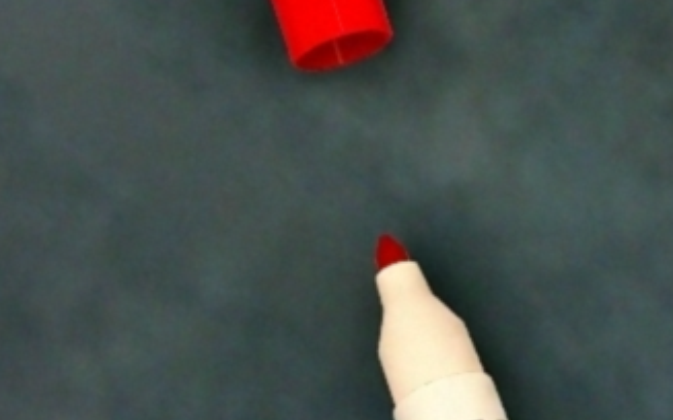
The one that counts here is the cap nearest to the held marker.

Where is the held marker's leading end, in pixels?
(383, 237)
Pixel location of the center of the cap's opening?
(343, 50)
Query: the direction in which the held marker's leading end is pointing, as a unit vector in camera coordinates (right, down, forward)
[-0.33, -0.81, 0.48]
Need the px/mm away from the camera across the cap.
2.0
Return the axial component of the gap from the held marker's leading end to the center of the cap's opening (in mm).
28.8
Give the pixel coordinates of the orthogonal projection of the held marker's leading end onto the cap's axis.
(400, 232)
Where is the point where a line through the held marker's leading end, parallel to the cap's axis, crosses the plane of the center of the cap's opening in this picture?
(326, 55)
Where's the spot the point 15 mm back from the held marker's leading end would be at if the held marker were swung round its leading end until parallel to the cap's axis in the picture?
(415, 335)
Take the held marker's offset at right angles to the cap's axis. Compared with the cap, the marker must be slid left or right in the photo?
Right
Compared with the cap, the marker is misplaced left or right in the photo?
Left
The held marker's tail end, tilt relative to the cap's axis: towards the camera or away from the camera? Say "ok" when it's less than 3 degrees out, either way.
Towards
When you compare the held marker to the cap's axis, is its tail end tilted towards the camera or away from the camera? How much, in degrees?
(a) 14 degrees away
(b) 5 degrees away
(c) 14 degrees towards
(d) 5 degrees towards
c
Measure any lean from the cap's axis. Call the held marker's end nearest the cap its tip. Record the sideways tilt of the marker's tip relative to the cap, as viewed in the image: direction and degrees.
Left, 2°
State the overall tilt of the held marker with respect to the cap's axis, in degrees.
14
